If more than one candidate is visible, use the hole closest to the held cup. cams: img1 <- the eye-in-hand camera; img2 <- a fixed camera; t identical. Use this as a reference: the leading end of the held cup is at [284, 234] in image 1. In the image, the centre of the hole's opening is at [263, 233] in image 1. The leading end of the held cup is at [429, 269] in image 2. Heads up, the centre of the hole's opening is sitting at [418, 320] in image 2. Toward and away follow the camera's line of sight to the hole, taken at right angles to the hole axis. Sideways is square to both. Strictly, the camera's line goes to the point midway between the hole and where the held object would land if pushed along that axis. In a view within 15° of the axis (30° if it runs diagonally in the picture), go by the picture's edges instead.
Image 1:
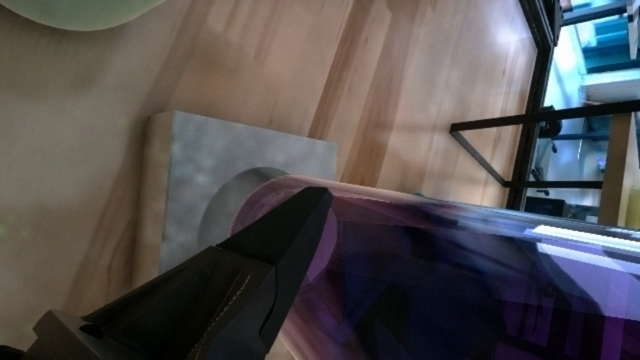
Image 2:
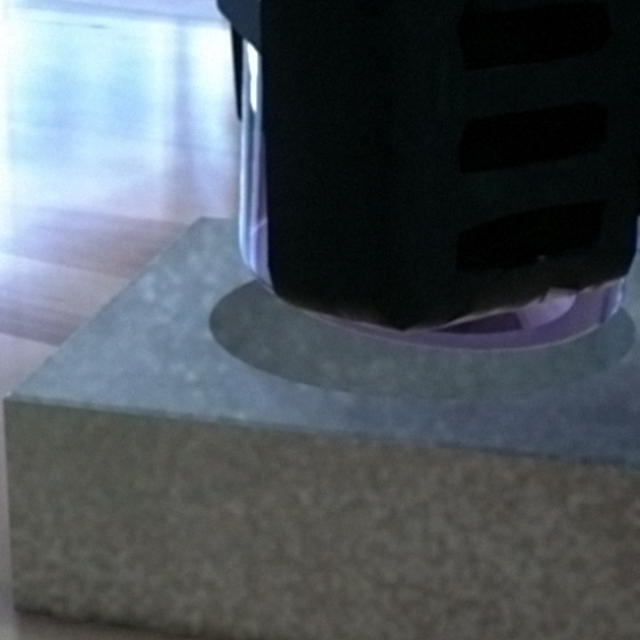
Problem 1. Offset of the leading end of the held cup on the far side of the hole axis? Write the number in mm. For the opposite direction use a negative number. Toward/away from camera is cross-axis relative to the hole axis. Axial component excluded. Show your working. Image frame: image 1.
Image 1: leading end at [284, 234], hole at [263, 233]
Image 2: leading end at [429, 269], hole at [418, 320]
Let g be the gap along the axis, d the offset away from image 1's camera, and s the offset downward in image 1
s ≈ -2.9 mm
In image 1 it looks 10.2 mm out along the axis: 0.58 g + 0.81 d + 0.01 s = 10.2
In image 2 it looks 8.3 mm out along the axis: 0.94 g + 0.3 d - 0.15 s = 8.3
Solving: g = 5.6 mm, d = 8.6 mm
=> 8.6
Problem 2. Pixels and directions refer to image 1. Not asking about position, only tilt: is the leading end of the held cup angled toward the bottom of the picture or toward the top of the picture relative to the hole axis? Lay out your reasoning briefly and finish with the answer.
Leading end at [284, 234]
50 mm back along its center line: [353, 275]
If it were straight, that would be at [361, 259]
The difference has a component of 17.9 px toward the bottom of the picture
At about 2.62 px/mm, that's 17.9 / 2.62 = 6.8 mm
Its rear end leans asin(6.8 / 50) = 8° that way, so its leading end points toward the top of the picture
=> up
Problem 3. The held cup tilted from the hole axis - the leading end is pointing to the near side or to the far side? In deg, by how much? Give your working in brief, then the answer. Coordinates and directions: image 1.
If it were straight, the held cup would be seen about 39° from end-on
It's seen about 38° from end-on
Its rear end leans 39 - 38 = 1° to the near side, so its leading end points to the far side
=> far side, 1 degree
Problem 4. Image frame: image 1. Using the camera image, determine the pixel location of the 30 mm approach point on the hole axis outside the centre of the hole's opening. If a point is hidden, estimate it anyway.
[301, 247]
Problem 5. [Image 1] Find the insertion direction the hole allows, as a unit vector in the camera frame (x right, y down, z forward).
[-0.68, -0.07, 0.73]
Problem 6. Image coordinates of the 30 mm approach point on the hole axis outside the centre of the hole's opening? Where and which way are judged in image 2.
[424, 136]
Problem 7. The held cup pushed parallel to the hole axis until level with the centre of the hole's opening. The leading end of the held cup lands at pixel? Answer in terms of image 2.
[428, 302]
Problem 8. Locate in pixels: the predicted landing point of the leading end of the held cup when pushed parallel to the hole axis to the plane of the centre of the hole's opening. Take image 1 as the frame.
[277, 232]
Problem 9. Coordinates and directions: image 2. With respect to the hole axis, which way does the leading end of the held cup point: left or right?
left
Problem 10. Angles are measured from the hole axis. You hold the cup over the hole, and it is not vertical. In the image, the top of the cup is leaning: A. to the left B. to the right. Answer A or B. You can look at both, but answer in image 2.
B
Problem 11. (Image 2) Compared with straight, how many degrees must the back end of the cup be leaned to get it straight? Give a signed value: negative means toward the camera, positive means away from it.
+5°
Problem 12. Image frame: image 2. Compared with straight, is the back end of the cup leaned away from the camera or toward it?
Toward the camera
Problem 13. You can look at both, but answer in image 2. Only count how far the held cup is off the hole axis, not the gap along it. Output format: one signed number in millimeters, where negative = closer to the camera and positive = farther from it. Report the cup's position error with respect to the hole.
8.9
